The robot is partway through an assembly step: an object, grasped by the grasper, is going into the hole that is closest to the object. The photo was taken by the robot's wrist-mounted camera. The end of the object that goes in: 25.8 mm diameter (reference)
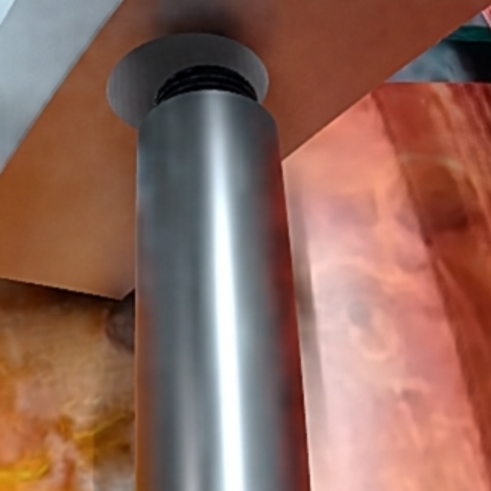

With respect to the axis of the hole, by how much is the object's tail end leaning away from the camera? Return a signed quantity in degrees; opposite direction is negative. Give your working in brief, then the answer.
If it were straight, the object would be seen about 48° from end-on
It's seen about 44° from end-on
Its tail end leans 48 - 44 = 4° toward the camera, so its leading end points away from the camera
Answer: -4
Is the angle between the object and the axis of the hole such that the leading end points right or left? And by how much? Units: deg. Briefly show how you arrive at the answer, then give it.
Leading end at (206,96)
50 mm back along its center line: (215,313)
If it were straight, that would be at (229,320)
The difference has a component of 13.4 px left
At about 6.19 px/mm, that's 13.4 / 6.19 = 2.2 mm
Its tail end leans asin(2.2 / 50) = 3° that way, so its leading end points right
Answer: 3° right
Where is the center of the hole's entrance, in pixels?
(187,89)
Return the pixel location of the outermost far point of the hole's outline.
(193,137)
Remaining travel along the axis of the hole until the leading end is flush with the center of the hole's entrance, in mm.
2.2 mm
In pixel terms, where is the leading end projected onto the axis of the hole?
(188,96)
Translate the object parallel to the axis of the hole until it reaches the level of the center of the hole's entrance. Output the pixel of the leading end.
(205,88)
